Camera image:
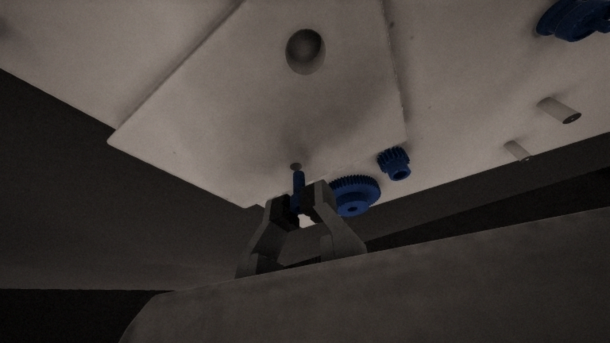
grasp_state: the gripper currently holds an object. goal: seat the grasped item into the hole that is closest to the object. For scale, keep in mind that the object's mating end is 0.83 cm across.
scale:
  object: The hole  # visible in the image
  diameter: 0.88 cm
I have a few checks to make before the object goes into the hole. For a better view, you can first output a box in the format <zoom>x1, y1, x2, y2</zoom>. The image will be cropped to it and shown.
<zoom>250, 120, 350, 220</zoom>
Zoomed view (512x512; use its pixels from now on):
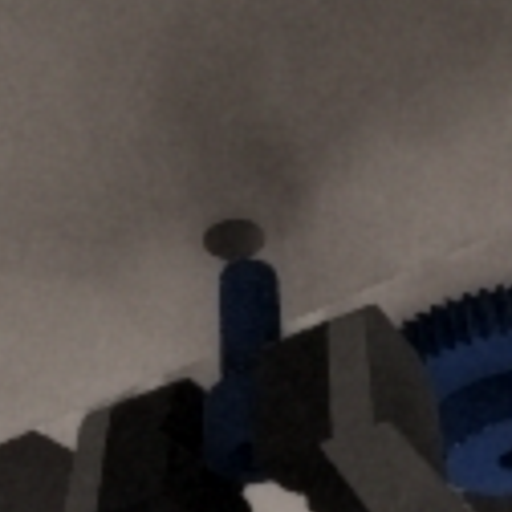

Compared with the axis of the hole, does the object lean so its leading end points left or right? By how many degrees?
right, 1°

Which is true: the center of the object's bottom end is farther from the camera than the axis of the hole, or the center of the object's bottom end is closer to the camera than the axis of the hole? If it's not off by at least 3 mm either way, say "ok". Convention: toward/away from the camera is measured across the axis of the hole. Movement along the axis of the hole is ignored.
ok

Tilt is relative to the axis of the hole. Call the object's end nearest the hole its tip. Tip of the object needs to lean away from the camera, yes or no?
No

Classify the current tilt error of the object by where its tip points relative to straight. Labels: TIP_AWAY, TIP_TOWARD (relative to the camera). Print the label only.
TIP_AWAY

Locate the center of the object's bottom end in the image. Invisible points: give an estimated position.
(248, 277)

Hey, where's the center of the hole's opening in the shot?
(234, 240)

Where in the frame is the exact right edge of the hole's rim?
(265, 238)

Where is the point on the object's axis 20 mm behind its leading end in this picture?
(255, 396)

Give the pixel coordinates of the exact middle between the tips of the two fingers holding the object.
(254, 377)

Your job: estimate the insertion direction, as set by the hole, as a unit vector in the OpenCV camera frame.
[-0.08, -0.78, 0.62]

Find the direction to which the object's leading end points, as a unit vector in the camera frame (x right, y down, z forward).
[-0.07, -0.73, 0.68]

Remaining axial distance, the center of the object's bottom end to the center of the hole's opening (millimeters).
6.8 mm

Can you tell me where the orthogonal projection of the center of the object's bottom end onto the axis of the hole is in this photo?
(237, 278)

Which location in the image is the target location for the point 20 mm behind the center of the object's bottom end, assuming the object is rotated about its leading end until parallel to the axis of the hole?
(258, 403)

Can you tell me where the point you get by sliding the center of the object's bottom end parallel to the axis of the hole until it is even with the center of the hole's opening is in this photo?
(246, 240)
